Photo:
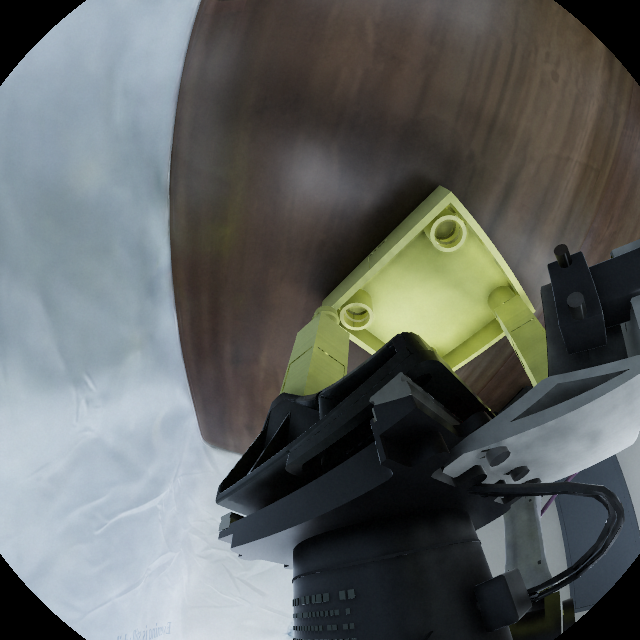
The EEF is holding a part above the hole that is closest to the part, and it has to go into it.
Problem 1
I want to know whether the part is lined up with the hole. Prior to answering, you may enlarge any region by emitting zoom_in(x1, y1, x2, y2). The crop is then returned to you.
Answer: zoom_in(230, 240, 400, 410)
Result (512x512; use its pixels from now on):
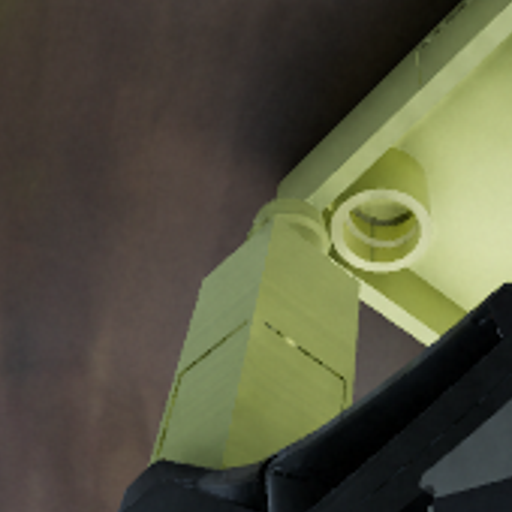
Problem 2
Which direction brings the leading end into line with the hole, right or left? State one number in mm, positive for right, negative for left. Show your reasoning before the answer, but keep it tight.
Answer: Leading end at [290, 225], hole at [381, 232]
Gap along the axis ≈ 15.6 mm
Pushed straight in, it lands at [294, 195]
Its miss has a component of 88.9 px left
Scale that way ≈ 3.25 px/mm
Offset = 88.9 / 3.25 = 27.4 mm
Answer: +27.4
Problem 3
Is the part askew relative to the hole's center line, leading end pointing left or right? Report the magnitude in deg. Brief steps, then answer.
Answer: Leading end at [290, 225]
50 mm back along its center line: [268, 345]
If it were straight, that would be at [272, 346]
The difference has a component of 4.2 px left
At about 4.13 px/mm, that's 4.2 / 4.13 = 1.0 mm
Its tail end leans asin(1.0 / 50) = 1° that way, so its leading end points right
Answer: Right, 1°
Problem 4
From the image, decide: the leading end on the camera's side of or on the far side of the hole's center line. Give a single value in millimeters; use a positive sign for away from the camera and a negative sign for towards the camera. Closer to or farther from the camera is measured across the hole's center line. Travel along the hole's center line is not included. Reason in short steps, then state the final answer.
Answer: Leading end at [290, 225], hole at [381, 232]
Gap along the axis ≈ 15.6 mm
Pushed straight in, it lands at [294, 195]
Its miss has a component of 30.1 px towards the camera
Scale that way ≈ 2.66 px/mm
Offset = 30.1 / 2.66 = 11.3 mm
Answer: -11.3
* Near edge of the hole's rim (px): [385, 198]
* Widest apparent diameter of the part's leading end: 72 px
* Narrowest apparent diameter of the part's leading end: 57 px
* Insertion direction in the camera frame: [0.11, -0.60, 0.79]
